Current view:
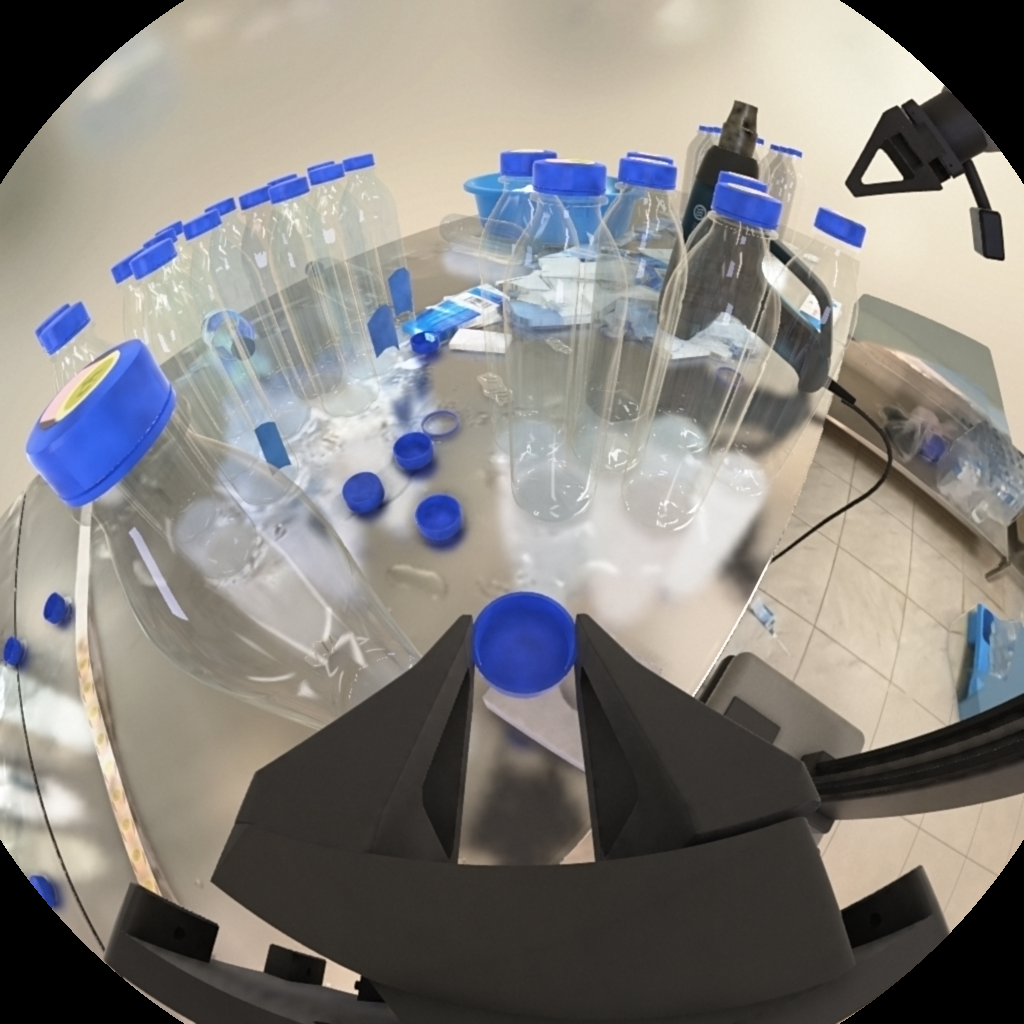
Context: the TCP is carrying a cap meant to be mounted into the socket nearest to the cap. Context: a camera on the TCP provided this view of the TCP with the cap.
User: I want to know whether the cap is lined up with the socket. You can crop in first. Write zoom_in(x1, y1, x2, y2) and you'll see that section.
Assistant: zoom_in(360, 480, 690, 810)
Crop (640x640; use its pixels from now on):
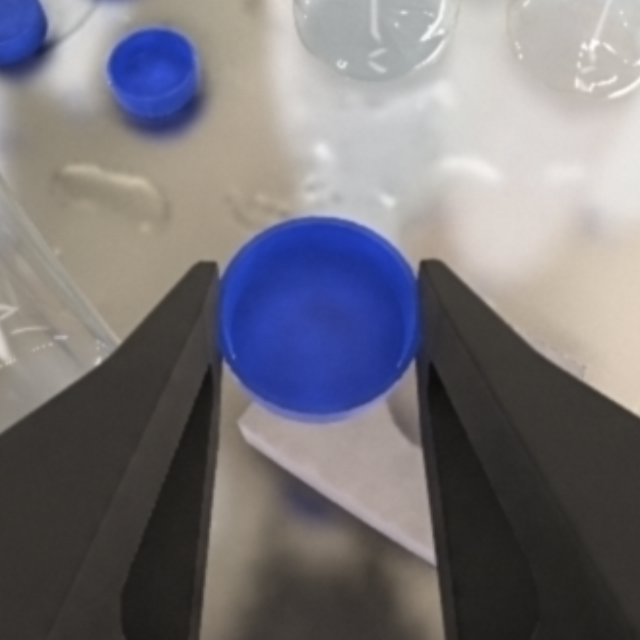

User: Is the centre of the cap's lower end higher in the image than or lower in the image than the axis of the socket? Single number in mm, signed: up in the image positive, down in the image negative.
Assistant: -6.2

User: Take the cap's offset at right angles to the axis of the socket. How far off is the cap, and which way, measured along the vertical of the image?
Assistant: 6.2 mm toward the bottom

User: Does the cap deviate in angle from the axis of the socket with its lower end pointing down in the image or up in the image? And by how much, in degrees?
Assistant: 1.6 degrees up

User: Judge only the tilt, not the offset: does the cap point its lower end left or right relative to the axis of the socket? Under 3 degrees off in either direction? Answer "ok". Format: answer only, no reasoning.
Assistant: ok

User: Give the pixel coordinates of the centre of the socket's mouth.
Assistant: (453, 391)

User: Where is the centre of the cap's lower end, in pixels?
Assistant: (317, 332)

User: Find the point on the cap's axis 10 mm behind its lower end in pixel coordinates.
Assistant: (318, 313)

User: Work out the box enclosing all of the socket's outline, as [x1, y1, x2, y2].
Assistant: [386, 329, 518, 456]

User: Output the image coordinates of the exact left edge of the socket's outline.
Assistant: (385, 394)

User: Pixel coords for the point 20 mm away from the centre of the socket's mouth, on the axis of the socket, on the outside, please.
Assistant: (466, 370)

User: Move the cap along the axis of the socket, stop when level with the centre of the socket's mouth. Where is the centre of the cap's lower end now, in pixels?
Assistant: (318, 421)

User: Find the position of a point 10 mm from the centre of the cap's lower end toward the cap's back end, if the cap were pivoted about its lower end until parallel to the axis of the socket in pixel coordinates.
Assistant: (317, 311)
